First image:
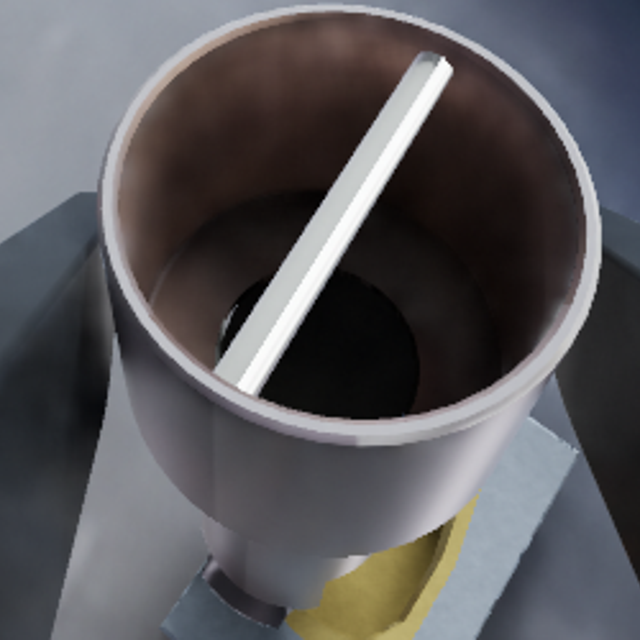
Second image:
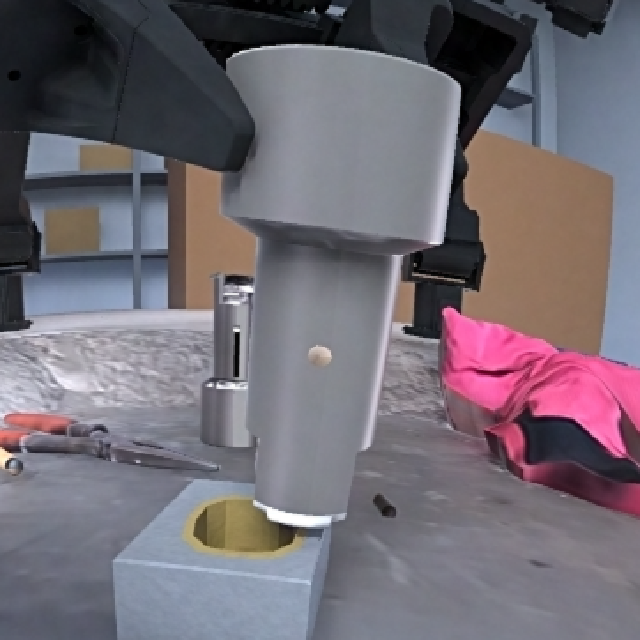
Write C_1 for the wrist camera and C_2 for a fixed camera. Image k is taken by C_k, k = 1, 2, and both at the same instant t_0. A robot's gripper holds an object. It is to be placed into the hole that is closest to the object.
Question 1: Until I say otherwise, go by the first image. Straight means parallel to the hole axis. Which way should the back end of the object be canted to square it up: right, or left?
It should be canted left.
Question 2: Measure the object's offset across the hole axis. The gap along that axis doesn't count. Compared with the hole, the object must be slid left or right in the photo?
Right
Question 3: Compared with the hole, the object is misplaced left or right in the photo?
Left
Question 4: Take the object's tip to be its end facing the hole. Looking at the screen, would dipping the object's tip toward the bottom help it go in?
No
